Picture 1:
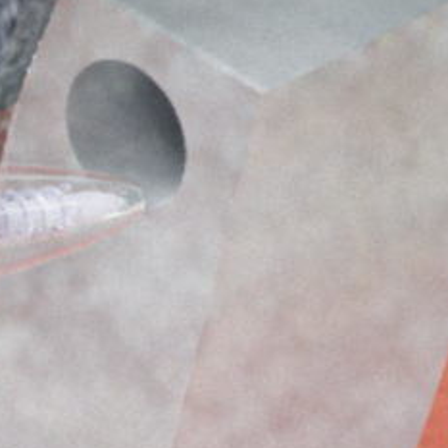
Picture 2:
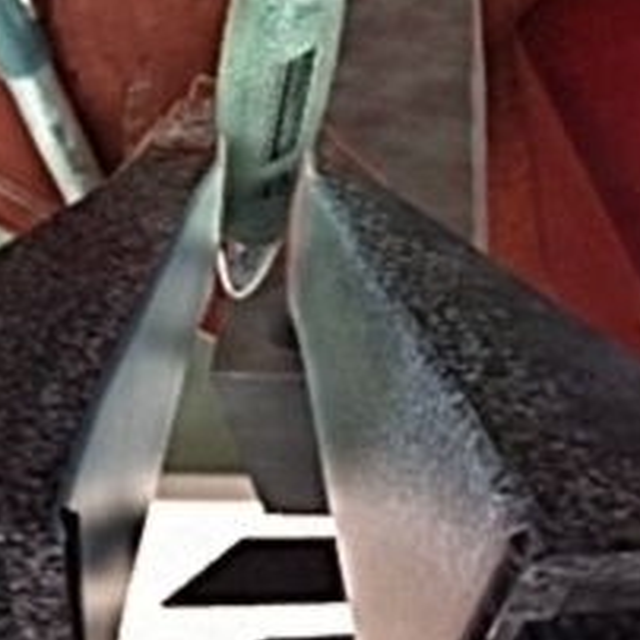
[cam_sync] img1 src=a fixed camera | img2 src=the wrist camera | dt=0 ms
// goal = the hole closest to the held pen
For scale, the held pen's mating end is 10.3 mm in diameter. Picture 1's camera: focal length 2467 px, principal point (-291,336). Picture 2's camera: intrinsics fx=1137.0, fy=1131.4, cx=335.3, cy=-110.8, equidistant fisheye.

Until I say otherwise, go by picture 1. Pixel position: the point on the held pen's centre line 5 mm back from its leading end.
(78,208)

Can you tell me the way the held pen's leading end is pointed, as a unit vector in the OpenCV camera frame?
[0.91, -0.13, 0.40]

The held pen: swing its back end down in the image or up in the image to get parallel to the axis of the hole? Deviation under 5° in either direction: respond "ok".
Down

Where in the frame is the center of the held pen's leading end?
(136,200)

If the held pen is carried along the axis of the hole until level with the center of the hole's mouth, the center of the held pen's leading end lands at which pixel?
(198,169)

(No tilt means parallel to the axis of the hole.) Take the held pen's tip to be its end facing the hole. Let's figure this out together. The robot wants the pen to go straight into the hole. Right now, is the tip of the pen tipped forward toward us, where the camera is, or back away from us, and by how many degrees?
Forward toward us, 8 degrees.

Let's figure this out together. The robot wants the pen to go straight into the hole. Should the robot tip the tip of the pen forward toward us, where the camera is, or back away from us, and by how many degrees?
Back away from us, 8 degrees.

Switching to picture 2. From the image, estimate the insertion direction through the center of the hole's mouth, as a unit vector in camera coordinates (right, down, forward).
[0.13, 0.85, 0.51]

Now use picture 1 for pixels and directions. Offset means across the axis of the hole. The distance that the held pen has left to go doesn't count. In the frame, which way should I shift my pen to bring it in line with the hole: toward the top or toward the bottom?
top

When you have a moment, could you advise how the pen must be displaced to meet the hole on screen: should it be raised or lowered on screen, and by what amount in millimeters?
Raised, 4.7 mm

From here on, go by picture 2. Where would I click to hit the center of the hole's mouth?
(301,314)

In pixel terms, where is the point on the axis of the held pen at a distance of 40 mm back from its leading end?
(273,83)

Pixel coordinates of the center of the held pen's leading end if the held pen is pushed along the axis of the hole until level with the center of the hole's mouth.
(247,320)

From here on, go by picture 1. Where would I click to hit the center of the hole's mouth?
(124,135)

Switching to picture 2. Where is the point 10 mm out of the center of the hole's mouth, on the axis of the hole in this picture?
(289,267)

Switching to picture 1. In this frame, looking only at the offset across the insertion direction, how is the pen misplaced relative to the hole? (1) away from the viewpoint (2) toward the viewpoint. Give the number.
2

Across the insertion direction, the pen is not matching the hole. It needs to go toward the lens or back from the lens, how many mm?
Back from the lens, 5.5 mm.

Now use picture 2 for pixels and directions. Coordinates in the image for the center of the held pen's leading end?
(237,288)

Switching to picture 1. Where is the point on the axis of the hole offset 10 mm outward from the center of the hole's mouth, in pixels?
(34,178)

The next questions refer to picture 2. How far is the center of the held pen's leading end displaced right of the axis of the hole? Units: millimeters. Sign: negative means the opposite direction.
-7.1

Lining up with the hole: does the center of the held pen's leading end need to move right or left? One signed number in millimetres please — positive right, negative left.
7.1

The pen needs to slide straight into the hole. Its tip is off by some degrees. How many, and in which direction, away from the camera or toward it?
11 degrees, away from the camera.

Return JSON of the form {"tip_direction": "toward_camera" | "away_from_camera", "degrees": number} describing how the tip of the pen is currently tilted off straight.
{"tip_direction": "away_from_camera", "degrees": 11}
